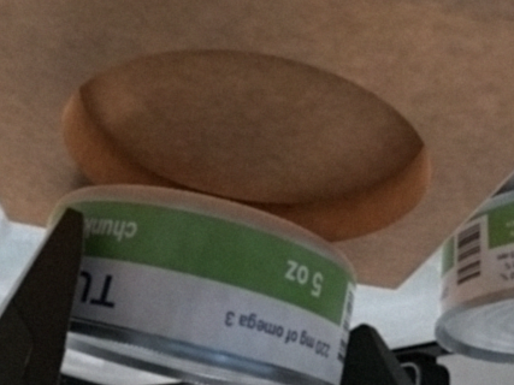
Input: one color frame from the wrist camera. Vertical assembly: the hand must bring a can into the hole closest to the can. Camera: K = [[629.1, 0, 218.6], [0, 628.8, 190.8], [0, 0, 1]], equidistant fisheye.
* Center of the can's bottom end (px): [205, 244]
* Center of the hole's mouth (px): [242, 171]
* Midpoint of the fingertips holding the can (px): [228, 280]
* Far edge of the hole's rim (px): [227, 240]
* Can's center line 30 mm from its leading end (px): [179, 352]
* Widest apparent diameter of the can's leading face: 301 px
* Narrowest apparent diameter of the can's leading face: 84 px
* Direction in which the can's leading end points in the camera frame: [0.22, -0.91, 0.35]
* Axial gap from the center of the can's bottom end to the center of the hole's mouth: 7 mm
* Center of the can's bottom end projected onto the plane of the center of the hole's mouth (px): [209, 221]
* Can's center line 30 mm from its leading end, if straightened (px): [185, 351]
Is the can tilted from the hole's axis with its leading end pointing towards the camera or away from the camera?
Towards
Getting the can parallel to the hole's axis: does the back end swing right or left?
Right
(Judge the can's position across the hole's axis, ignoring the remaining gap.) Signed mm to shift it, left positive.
-6 mm
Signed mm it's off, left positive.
6 mm
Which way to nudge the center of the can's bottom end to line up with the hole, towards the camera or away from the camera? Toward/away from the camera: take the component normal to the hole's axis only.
Towards
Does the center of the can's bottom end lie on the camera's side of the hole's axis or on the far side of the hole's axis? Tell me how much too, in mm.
Far side, 31 mm
